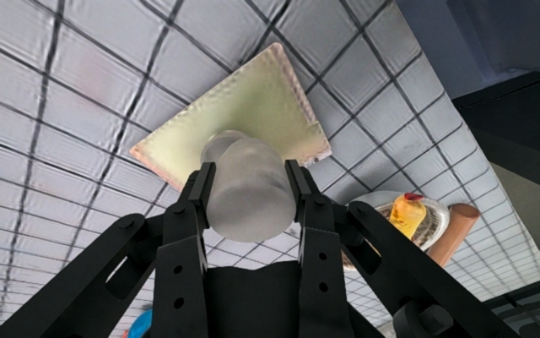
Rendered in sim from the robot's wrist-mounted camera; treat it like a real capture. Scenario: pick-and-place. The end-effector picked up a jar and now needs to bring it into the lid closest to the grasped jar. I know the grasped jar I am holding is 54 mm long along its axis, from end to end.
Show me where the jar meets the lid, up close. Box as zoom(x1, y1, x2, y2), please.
zoom(160, 90, 340, 270)
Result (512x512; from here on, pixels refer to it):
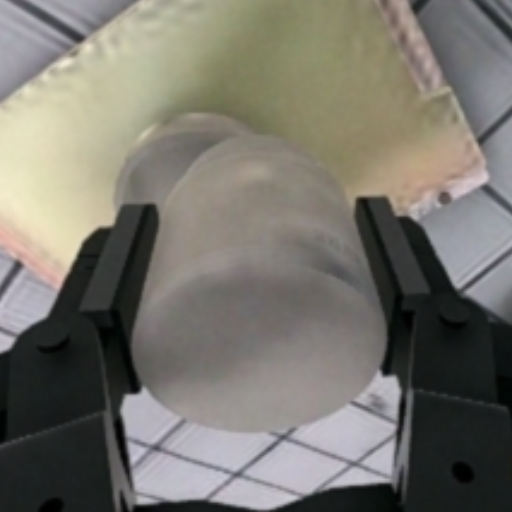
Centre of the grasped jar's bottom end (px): x=258, y=205
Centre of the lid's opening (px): x=203, y=210
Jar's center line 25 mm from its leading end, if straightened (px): x=260, y=263
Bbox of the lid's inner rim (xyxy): [121, 139, 280, 269]
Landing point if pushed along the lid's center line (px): x=258, y=201
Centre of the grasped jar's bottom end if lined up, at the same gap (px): x=202, y=214
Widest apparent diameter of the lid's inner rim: 159 px
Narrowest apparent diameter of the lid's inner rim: 130 px
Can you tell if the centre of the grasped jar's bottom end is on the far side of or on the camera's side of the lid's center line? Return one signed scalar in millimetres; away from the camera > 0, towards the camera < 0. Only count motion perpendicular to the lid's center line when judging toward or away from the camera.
-4
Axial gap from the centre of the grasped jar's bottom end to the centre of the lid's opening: 2 mm
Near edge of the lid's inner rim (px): x=204, y=139
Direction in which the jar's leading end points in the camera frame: [-0.10, -0.56, 0.82]
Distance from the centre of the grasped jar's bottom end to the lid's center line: 15 mm
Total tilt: 0°
